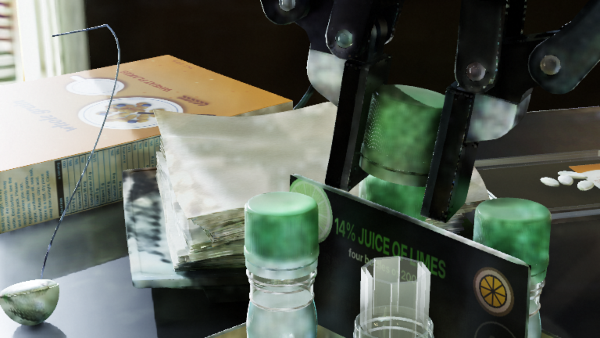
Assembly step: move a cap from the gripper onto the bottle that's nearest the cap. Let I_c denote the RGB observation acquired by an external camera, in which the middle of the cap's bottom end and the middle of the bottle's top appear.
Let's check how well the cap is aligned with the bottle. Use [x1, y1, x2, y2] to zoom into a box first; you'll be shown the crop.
[250, 30, 520, 300]
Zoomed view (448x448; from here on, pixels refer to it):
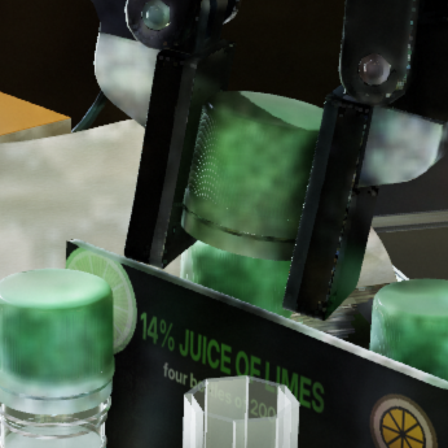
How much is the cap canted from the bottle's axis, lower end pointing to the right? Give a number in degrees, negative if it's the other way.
-9
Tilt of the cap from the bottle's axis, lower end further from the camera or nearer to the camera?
Nearer
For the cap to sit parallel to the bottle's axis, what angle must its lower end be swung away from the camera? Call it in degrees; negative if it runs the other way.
+2
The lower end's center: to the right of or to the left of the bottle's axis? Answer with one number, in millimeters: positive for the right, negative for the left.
+1
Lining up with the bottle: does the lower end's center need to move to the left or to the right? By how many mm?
1 mm left
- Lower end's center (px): x=250, y=235
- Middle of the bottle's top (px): x=241, y=398
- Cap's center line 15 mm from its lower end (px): x=267, y=153
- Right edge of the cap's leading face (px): x=320, y=248
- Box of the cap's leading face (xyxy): [180, 210, 320, 261]
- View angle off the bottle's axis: 65°
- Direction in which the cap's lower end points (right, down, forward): [-0.16, 0.94, 0.31]
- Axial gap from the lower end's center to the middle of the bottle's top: 31 mm
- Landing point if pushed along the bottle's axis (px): x=244, y=399
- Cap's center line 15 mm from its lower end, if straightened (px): x=253, y=152
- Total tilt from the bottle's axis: 9°
